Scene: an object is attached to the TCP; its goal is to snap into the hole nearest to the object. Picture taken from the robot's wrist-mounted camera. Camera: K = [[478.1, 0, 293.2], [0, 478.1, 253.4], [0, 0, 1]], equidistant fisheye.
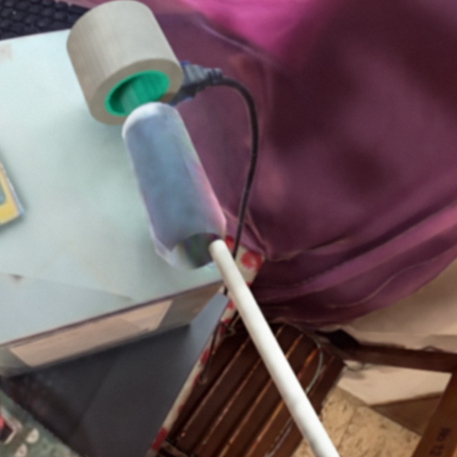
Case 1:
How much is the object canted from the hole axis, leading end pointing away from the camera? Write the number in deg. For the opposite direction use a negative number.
22

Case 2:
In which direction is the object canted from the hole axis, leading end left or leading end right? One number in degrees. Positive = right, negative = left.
3
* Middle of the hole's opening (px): (137, 93)
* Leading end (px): (149, 121)
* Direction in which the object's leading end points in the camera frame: [-0.42, -0.75, 0.51]
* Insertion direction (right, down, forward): [-0.48, -0.87, 0.15]

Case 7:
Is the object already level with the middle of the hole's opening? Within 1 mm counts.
No
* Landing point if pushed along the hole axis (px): (136, 93)
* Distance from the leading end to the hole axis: 0.5 mm
